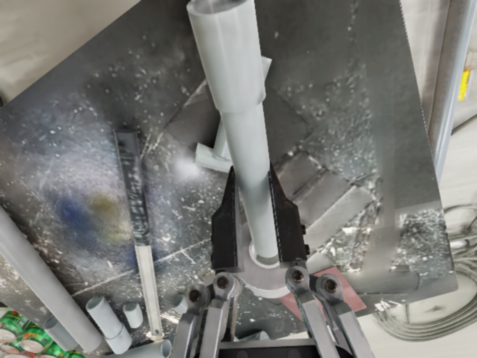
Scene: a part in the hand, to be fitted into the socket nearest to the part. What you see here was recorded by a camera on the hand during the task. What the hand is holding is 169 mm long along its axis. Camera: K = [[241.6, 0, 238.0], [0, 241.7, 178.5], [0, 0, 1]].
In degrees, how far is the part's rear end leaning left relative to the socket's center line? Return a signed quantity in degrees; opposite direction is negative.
0
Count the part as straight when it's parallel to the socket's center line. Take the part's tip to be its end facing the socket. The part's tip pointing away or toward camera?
toward
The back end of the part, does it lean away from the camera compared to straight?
Yes
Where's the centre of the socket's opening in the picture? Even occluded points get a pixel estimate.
(267, 249)
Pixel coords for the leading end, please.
(266, 246)
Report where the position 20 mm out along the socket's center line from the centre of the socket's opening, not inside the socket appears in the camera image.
(266, 242)
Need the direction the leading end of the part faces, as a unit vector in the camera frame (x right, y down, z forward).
[0.18, 0.72, 0.67]
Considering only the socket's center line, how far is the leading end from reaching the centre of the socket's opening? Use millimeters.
Hard to tell at this size: about 3 to 26 mm. A closer look would settle it.
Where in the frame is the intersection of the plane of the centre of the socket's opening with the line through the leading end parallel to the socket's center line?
(267, 250)
